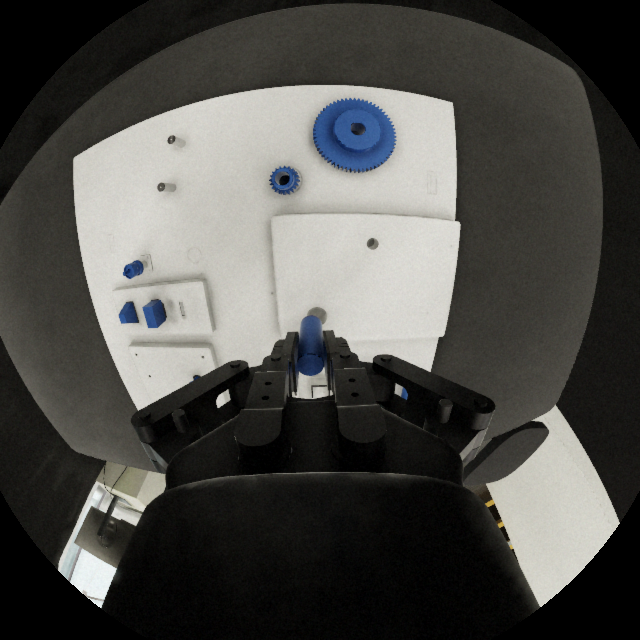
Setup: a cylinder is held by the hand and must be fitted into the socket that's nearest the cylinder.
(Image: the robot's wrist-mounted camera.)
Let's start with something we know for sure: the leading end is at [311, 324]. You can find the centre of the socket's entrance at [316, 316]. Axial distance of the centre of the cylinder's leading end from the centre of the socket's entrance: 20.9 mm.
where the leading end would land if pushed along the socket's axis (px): [311, 313]
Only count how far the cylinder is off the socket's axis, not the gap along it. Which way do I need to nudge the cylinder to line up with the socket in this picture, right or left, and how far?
Right, 4 mm
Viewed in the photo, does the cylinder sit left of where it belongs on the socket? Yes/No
Yes
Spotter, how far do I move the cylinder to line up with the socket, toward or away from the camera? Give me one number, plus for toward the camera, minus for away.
-3 mm
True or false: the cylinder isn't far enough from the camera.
True
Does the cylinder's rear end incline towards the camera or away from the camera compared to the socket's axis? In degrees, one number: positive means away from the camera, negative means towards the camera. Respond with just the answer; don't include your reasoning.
1
